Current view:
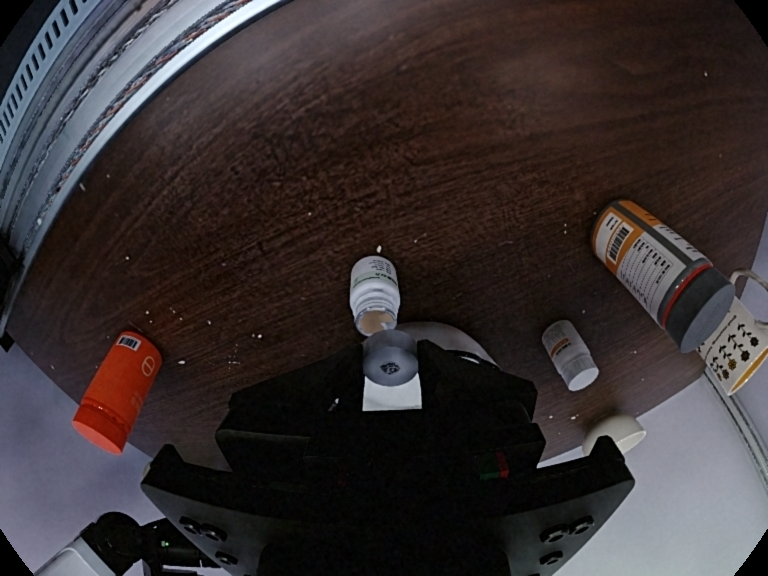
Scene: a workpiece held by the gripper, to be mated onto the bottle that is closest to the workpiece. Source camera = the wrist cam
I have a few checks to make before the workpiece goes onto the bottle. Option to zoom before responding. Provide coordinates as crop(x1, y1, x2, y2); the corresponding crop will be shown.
crop(340, 250, 490, 400)
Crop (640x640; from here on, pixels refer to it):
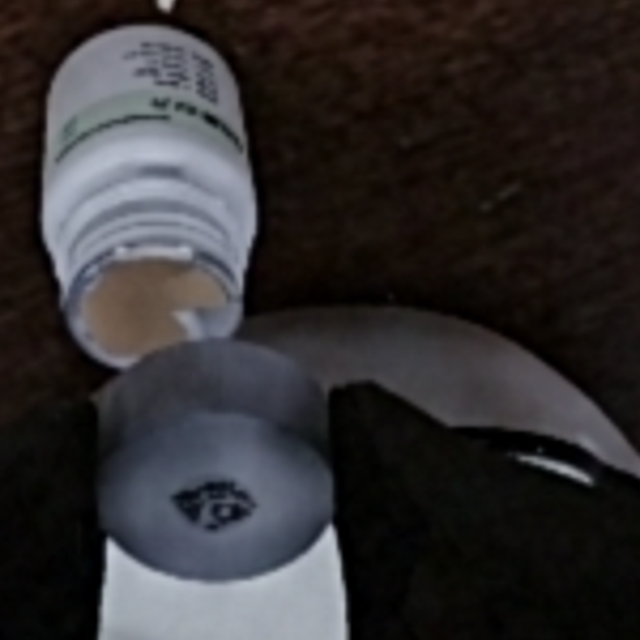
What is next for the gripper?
Tilt the workpiece's tail end 4 degrees to the right and 7 degrees further from the camera, pivoting on its leading end. Move the workpiece 6.2 mm to the left and 5.4 mm further from the camera. Then push it straight on.
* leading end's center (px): (215, 429)
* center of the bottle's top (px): (154, 312)
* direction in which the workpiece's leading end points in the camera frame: [0.02, -0.50, 0.87]
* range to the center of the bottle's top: 16.8 cm
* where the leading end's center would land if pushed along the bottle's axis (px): (201, 277)
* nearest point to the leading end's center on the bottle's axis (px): (162, 465)
